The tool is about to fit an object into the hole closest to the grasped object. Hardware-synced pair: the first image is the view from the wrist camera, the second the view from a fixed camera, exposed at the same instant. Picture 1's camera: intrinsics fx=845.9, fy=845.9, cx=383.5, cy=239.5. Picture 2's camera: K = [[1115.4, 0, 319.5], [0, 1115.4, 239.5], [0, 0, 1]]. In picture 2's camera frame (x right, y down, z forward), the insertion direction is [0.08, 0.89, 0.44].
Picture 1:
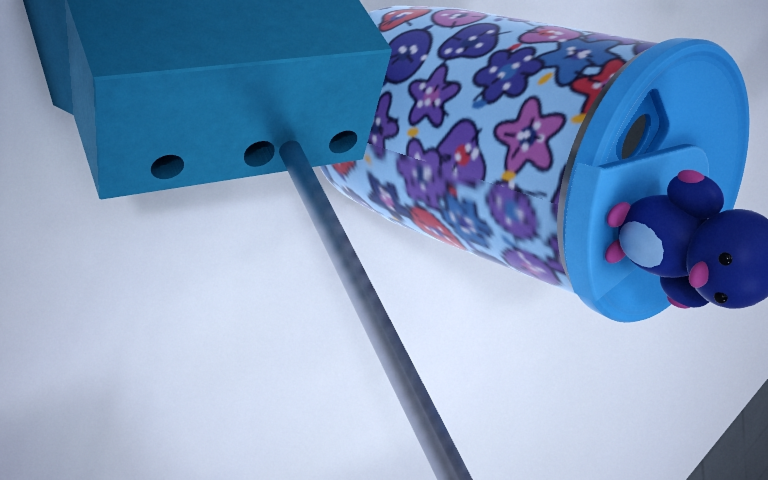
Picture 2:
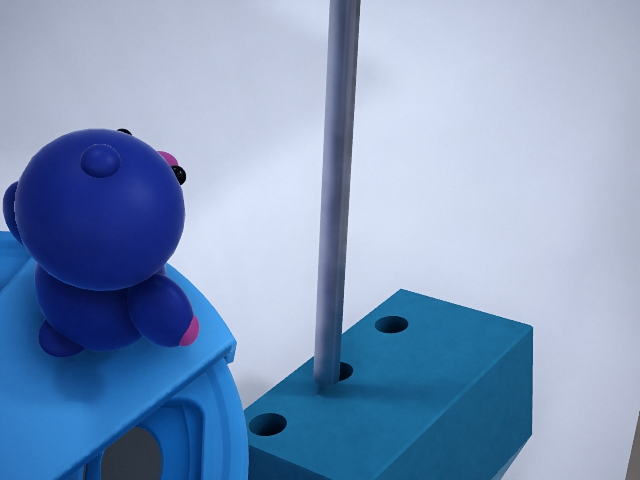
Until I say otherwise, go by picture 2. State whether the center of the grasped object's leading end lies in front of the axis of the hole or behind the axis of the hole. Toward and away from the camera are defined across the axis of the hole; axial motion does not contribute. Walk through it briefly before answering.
Picture 2: leading end at (326, 378), hole at (333, 371)
Picture 1: leading end at (289, 149), hole at (259, 154)
Let g be the gap along the axis, d the offset away from picture 2's camera, and s the offset to the right in picture 2
s ≈ -1.9 mm
In picture 2 it looks -1.5 mm out along the axis: 0.84 g + 0.54 d = -1.5
In picture 1 it looks 7.8 mm across the axis (right is positive): -0.96 d - 0.27 s = 7.8
Solving: g = 3.1 mm, d = -7.6 mm
=> in front
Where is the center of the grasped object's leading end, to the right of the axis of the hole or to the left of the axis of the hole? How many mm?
left, 1.9 mm
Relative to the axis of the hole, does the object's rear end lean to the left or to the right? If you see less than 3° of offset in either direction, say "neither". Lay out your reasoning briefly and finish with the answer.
Leading end at (326, 378)
50 mm back along its center line: (344, 181)
If it were straight, that would be at (308, 177)
The difference has a component of 35.9 px to the right
At about 4.83 px/mm, that's 35.9 / 4.83 = 7.4 mm
Its rear end leans asin(7.4 / 50) = 9° that way, so its leading end points to the left
=> right
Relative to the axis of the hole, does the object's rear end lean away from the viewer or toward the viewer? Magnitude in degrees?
toward, 3°
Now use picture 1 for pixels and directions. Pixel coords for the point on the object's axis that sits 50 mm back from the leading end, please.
(356, 276)
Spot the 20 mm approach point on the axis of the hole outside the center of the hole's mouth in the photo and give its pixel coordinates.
(284, 207)
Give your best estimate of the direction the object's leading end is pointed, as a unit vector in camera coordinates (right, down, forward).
[-0.38, -0.64, 0.67]
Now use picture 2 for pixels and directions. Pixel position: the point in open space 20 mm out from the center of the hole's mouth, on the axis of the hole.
(327, 297)
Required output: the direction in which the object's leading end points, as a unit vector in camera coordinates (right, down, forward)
[-0.07, 0.87, 0.48]
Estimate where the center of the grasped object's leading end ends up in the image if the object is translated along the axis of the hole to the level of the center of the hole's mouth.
(327, 389)
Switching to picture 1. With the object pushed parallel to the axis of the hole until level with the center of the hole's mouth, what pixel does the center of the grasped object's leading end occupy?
(285, 141)
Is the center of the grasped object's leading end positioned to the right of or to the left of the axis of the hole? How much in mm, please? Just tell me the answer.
right, 7.8 mm
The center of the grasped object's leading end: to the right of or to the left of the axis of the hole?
right
